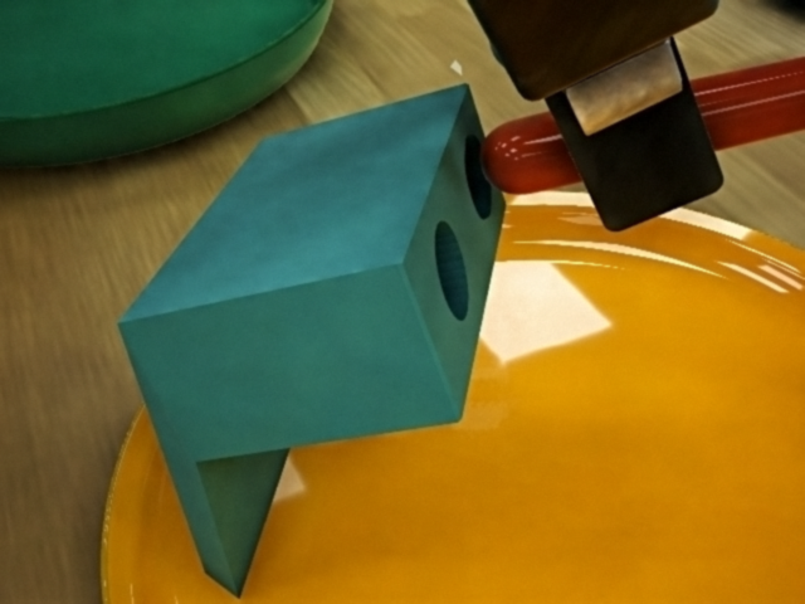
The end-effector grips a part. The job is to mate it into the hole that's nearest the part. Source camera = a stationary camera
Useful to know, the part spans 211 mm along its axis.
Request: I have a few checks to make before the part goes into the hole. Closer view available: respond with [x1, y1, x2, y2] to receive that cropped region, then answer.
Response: [395, 0, 805, 410]
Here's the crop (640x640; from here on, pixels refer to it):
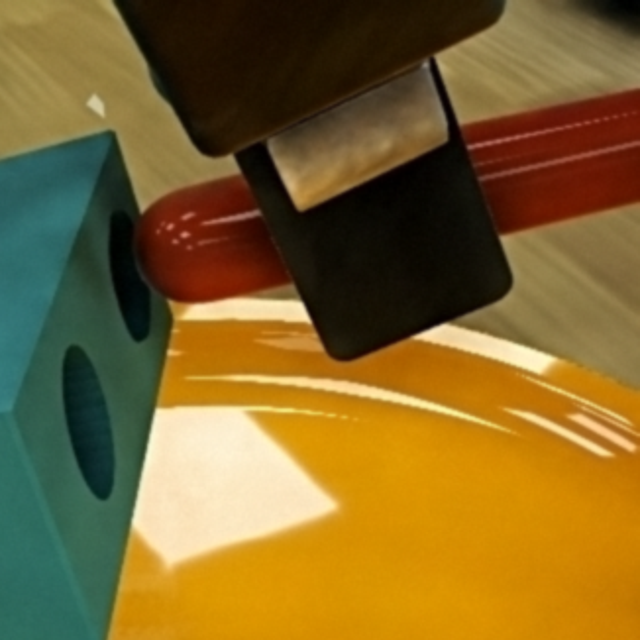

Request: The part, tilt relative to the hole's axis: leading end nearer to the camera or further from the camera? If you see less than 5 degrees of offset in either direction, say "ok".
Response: nearer

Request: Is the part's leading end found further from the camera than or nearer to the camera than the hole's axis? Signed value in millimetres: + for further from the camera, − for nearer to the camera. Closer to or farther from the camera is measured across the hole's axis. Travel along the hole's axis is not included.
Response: 2.4

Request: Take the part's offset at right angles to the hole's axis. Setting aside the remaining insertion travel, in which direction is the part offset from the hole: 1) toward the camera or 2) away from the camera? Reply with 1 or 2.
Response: 2
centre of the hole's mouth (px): (130, 275)
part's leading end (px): (134, 258)
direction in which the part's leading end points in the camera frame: [-0.97, 0.21, 0.10]
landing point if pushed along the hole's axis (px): (131, 259)
